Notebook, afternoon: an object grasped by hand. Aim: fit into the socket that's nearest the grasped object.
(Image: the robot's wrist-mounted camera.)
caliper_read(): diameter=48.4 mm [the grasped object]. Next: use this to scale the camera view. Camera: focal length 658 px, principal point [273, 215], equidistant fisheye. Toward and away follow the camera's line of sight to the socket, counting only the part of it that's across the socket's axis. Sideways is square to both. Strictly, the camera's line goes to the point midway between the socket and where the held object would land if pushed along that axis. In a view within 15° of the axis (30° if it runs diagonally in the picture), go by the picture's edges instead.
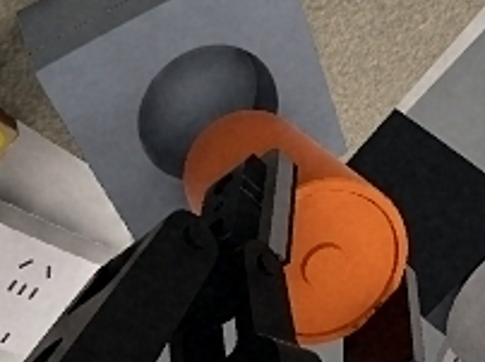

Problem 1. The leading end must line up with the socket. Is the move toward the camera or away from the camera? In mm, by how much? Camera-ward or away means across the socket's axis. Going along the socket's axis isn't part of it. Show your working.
Leading end at [248, 173], socket at [210, 115]
Gap along the axis ≈ 6.1 mm
Pushed straight in, it lands at [241, 166]
Its miss has a component of 58.6 px away from the camera
Scale that way ≈ 2.27 px/mm
Offset = 58.6 / 2.27 = 25.8 mm
=> toward, 25.8 mm
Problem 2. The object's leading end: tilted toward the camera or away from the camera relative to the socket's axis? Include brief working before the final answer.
Leading end at [248, 173]
50 mm back along its center line: [289, 223]
If it were straight, that would be at [310, 247]
The difference has a component of 28.7 px toward the camera
At about 2.33 px/mm, that's 28.7 / 2.33 = 12.3 mm
Its tail end leans asin(12.3 / 50) = 14° that way, so its leading end points away from the camera
=> away
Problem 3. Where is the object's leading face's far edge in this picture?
[285, 217]
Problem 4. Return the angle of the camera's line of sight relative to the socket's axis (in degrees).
31 degrees
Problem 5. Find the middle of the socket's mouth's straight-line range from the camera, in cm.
23.3 cm
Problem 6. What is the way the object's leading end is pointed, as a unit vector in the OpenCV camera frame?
[-0.28, -0.36, 0.89]
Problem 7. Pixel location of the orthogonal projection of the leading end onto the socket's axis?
[216, 122]
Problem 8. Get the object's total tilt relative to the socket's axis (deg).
14 degrees
